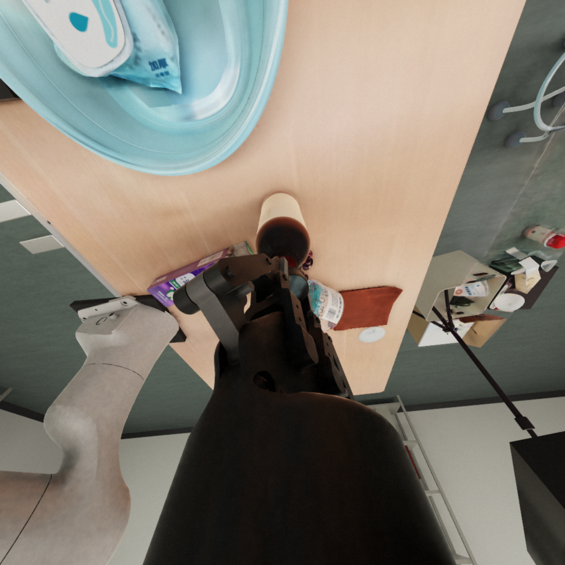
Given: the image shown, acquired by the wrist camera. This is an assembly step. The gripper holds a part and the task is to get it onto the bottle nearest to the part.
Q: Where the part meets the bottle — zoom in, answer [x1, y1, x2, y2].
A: [230, 230, 330, 330]
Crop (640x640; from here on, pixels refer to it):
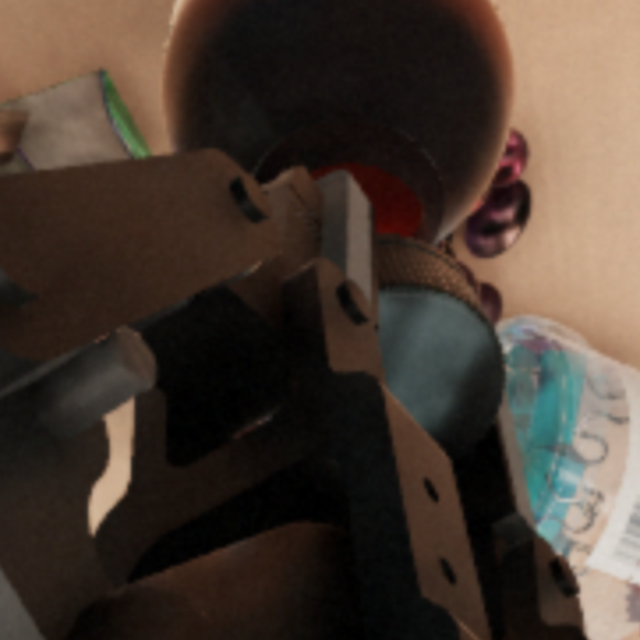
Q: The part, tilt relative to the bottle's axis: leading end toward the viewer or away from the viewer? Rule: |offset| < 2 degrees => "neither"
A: away
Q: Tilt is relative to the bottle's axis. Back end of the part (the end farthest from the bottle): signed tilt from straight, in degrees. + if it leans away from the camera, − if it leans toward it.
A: -13°
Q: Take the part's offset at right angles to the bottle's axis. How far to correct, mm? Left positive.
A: 2.9 mm
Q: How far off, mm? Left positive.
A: -2.9 mm
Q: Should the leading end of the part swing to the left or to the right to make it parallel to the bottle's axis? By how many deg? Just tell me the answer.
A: 7 degrees right
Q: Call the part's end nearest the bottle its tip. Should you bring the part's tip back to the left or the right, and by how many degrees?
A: The right, 7°
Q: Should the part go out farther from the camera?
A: No
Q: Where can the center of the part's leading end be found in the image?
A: (374,334)
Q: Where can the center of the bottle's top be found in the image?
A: (346,209)
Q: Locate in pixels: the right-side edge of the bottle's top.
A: (445,201)
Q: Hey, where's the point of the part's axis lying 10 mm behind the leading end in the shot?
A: (386,365)
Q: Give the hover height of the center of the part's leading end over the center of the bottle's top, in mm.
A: 30.6
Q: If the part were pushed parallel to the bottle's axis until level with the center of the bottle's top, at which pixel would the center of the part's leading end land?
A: (364,217)
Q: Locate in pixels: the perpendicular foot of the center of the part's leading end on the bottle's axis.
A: (353,326)
